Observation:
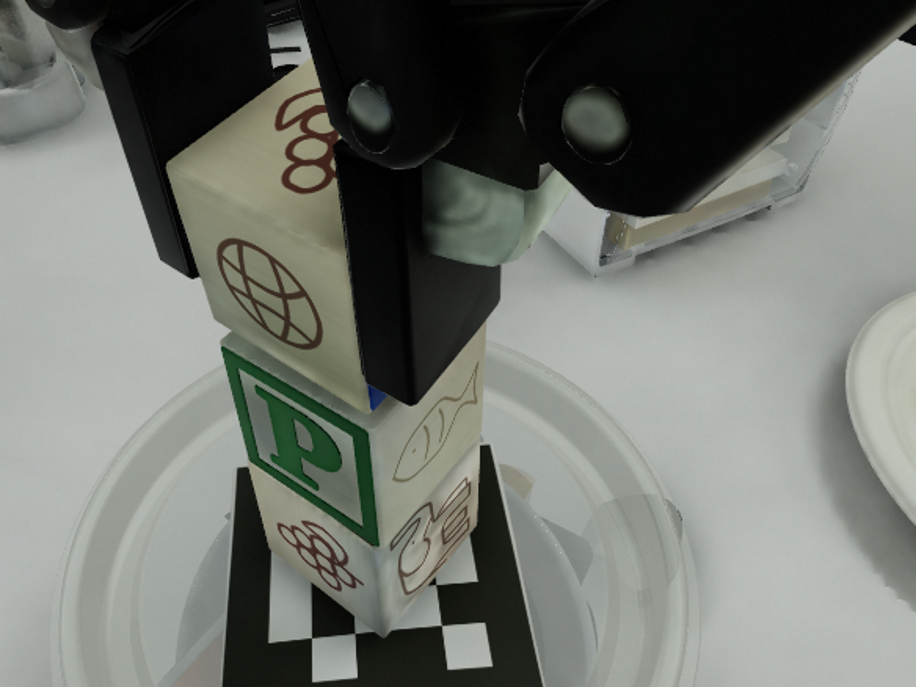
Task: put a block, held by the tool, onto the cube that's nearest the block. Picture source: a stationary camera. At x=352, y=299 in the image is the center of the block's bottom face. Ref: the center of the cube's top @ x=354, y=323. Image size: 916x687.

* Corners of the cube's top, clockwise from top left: x=214, y=341, x=341, y=238, x=491, y=306, x=370, y=433
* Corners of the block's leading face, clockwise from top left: x=210, y=319, x=338, y=205, x=492, y=280, x=370, y=419
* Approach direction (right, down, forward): [0.06, 0.76, 0.64]
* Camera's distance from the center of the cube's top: 12.5 cm
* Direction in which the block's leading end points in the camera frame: [0.07, 0.69, 0.72]
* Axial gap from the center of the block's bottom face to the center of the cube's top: 5.0 mm
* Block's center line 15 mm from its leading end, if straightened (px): x=344, y=217
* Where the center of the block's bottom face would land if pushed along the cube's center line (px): x=354, y=324
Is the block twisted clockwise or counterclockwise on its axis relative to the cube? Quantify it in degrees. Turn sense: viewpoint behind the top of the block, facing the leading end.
0°
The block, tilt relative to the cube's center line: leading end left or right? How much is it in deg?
1° right
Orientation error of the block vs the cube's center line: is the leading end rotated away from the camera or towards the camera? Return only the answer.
Away
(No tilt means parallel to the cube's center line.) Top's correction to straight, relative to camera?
6° away from the camera.
